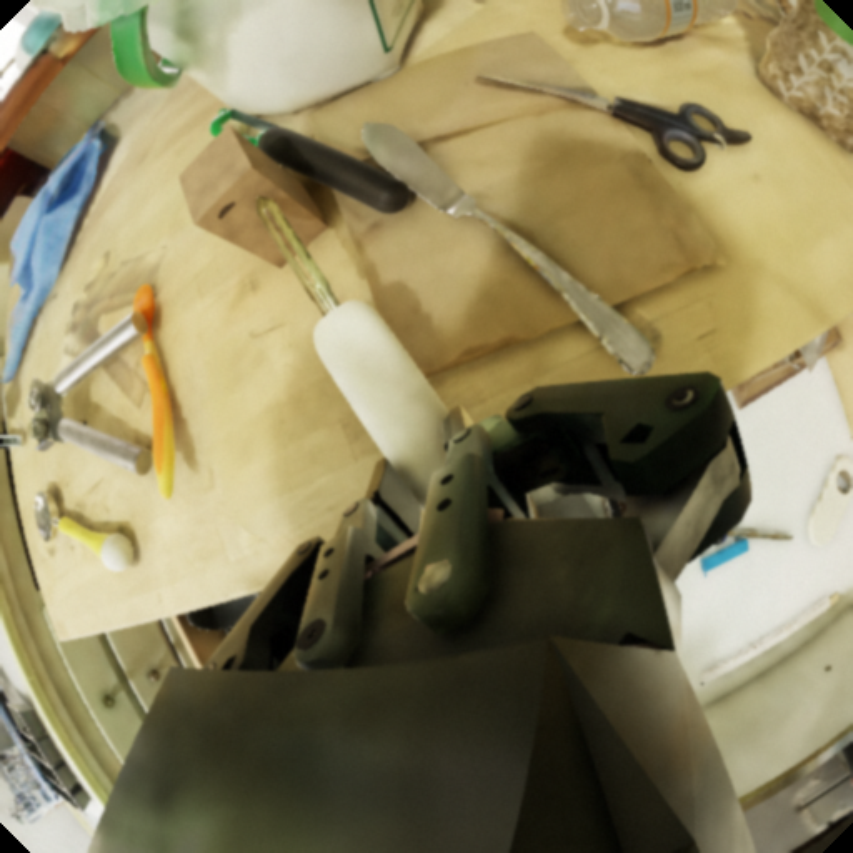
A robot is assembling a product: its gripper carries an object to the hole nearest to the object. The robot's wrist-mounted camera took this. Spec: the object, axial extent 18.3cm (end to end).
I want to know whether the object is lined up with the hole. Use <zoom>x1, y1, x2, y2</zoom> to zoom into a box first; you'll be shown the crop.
<zoom>180, 120, 350, 290</zoom>
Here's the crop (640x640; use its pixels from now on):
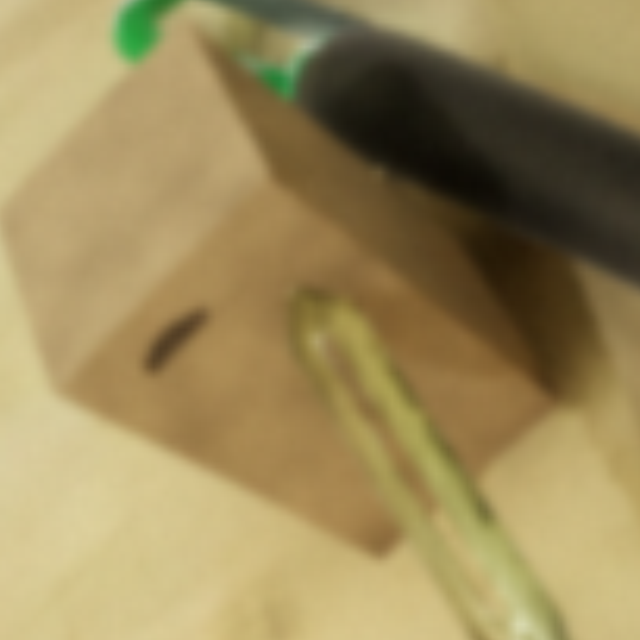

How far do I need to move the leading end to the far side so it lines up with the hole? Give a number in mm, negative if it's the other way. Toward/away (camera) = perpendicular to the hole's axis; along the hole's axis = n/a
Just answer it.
1.0

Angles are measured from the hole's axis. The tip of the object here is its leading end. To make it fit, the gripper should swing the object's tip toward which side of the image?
Right

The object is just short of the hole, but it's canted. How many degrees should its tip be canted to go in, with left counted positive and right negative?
-4°

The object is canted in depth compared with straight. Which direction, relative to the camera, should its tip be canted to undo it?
Away from the camera

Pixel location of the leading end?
(292, 289)

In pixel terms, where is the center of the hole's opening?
(172, 339)

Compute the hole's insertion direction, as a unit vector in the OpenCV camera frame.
[-0.51, -0.84, 0.15]

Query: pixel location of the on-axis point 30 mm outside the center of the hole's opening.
(240, 494)

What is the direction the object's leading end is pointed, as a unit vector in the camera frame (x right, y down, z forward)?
[-0.56, -0.83, -0.05]

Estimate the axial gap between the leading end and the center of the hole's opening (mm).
3.5 mm

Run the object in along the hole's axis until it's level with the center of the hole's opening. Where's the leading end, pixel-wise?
(284, 273)
